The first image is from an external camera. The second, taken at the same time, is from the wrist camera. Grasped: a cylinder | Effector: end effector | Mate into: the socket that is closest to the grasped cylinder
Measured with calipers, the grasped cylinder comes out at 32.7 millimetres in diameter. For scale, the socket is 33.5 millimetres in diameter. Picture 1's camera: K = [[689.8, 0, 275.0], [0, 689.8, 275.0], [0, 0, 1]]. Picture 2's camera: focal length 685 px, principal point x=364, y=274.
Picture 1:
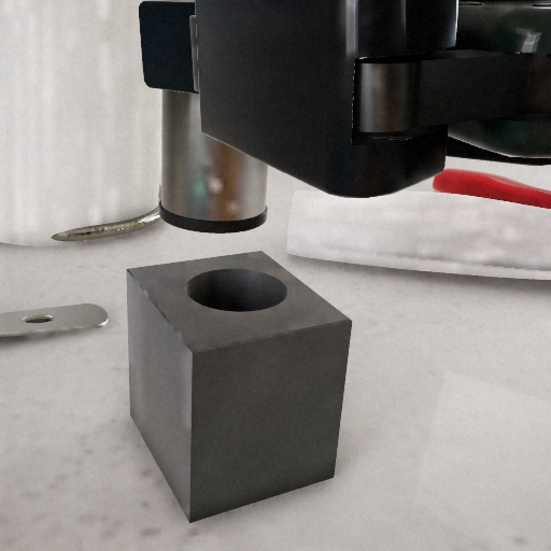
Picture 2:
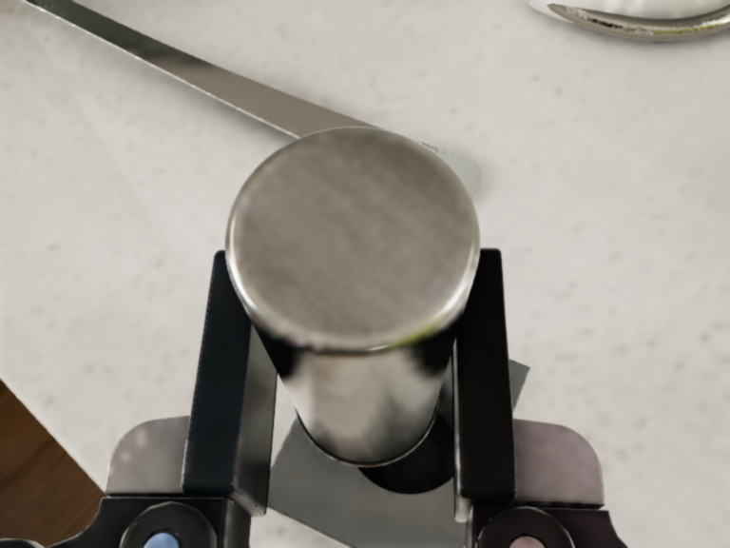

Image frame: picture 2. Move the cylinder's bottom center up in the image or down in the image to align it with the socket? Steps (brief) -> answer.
Bottom at x=366, y=394, socket at x=408, y=427
Gap along the axis ≈ 27.1 mm
Pushed straight in, it lands at x=370, y=419
Its miss has a component of 8.2 px up in the image
Scale that way ≈ 3.79 px/mm
Offset = 8.2 / 3.79 = 2.2 mm
Answer: down

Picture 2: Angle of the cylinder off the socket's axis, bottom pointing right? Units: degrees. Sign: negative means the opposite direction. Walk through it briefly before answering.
Bottom at x=366, y=394
50 mm back along its center line: x=359, y=318
If it were straight, that would be at x=356, y=316
The difference has a component of 3.7 px right
At about 6.15 px/mm, that's 3.7 / 6.15 = 0.6 mm
Its top leans asin(0.6 / 50) = 1° that way, so its bottom points left
Answer: -1
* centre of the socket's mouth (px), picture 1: x=236, y=288
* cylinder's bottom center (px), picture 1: x=213, y=215
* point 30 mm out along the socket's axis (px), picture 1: x=240, y=201
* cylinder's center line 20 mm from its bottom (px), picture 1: x=215, y=150
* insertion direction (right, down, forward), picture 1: [-0.06, 0.92, 0.40]
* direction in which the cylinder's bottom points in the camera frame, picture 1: [-0.07, 0.92, 0.39]
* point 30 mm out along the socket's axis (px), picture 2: x=411, y=399
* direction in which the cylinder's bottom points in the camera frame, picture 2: [0.02, 0.41, 0.91]
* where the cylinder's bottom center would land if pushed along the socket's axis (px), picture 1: x=211, y=296
